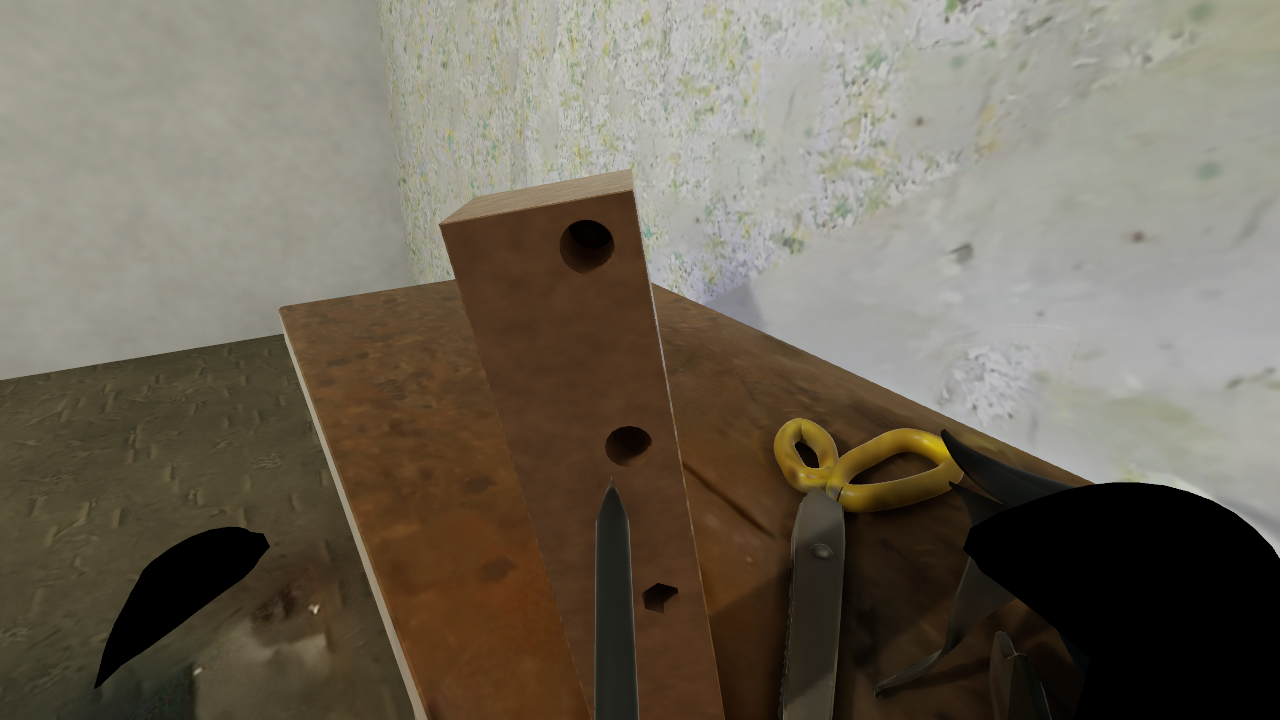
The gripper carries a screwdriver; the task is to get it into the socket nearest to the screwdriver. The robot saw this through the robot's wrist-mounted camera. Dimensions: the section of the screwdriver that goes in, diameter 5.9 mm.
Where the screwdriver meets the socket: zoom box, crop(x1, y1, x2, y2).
crop(510, 370, 760, 620)
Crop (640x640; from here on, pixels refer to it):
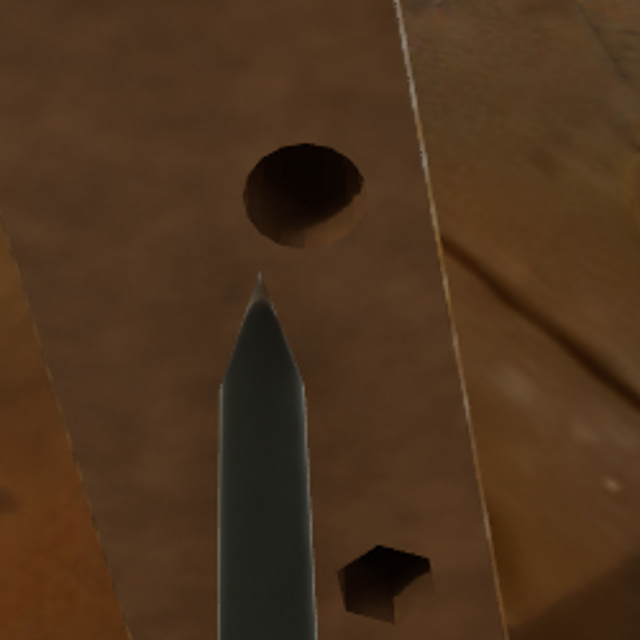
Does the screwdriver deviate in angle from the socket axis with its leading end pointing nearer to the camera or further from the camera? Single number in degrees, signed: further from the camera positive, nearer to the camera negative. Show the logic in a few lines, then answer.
Leading end at (259, 271)
20 mm back along its center line: (265, 481)
If it were straight, that would be at (253, 449)
The difference has a component of 35.1 px further from the camera
At about 11.86 px/mm, that's 35.1 / 11.86 = 3.0 mm
Its rear end leans asin(3.0 / 20) = 9° that way, so its leading end points nearer to the camera
Answer: -9
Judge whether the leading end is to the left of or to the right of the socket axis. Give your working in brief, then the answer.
Leading end at (259, 271), socket at (305, 197)
Gap along the axis ≈ 12.9 mm
Pushed straight in, it lands at (262, 182)
Its miss has a component of 42.6 px to the left
Scale that way ≈ 11.77 px/mm
Offset = 42.6 / 11.77 = 3.6 mm
Answer: left
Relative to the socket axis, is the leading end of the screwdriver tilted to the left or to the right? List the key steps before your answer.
Leading end at (259, 271)
20 mm back along its center line: (265, 481)
If it were straight, that would be at (253, 449)
The difference has a component of 12.6 px to the right
At about 15.16 px/mm, that's 12.6 / 15.16 = 0.8 mm
Its rear end leans asin(0.8 / 20) = 2° that way, so its leading end points to the left
Answer: left
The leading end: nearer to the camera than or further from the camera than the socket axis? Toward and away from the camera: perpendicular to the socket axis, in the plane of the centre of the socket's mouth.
nearer
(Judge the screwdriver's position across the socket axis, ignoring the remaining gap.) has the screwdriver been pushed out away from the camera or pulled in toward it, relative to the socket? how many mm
pulled in toward the camera, 1.4 mm
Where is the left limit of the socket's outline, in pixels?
(242, 196)
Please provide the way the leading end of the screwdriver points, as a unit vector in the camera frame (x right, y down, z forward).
[-0.06, -0.54, 0.84]
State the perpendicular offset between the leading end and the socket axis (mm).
3.9
